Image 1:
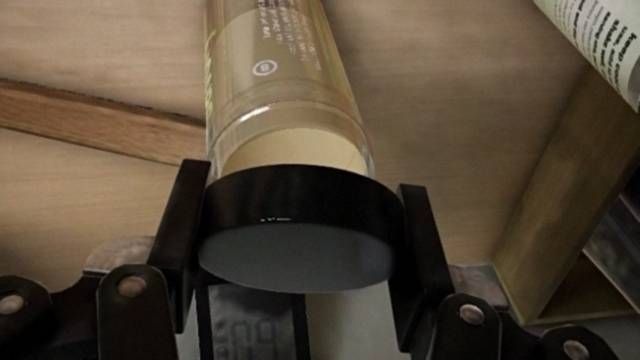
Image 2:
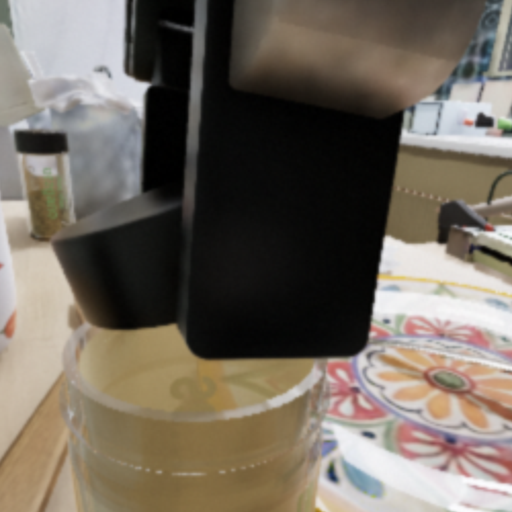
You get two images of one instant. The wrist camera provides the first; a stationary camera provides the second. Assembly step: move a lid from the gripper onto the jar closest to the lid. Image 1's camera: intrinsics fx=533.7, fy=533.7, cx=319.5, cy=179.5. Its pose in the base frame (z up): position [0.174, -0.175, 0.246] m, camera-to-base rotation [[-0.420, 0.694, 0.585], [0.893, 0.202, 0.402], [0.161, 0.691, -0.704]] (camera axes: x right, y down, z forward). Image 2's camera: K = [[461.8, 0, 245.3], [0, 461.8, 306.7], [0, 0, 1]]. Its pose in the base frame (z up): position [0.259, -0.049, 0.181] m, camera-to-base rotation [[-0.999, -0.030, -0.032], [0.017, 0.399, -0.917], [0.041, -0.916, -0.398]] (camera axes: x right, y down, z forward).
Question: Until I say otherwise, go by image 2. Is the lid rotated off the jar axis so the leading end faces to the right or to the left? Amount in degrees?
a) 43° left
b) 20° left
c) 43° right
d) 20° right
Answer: d

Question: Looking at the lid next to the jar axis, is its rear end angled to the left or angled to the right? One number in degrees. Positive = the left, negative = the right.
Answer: 20

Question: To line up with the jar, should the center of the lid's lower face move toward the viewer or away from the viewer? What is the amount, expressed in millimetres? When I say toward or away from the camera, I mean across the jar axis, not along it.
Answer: toward, 2.0 mm

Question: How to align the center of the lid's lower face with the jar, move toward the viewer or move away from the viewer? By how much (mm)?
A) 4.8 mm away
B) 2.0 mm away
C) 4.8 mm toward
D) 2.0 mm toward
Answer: D

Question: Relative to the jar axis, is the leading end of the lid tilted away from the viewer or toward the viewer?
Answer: toward

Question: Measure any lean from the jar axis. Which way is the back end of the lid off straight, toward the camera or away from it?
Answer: Away from the camera, by 3°.
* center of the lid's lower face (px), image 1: (301, 214)
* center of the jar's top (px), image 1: (294, 187)
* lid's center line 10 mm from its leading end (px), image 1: (299, 251)
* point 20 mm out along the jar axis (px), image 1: (304, 243)
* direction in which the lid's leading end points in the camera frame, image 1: [0.03, -0.88, 0.47]
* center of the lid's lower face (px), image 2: (229, 256)
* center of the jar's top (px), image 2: (198, 341)
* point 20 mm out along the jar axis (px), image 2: (198, 229)
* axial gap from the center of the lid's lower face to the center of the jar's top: 15.0 mm
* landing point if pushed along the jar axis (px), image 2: (227, 336)
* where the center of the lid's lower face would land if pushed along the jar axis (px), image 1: (294, 172)

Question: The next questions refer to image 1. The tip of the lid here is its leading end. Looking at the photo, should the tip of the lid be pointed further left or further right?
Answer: It should be pointed further left.

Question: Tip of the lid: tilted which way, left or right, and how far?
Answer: 12° to the right
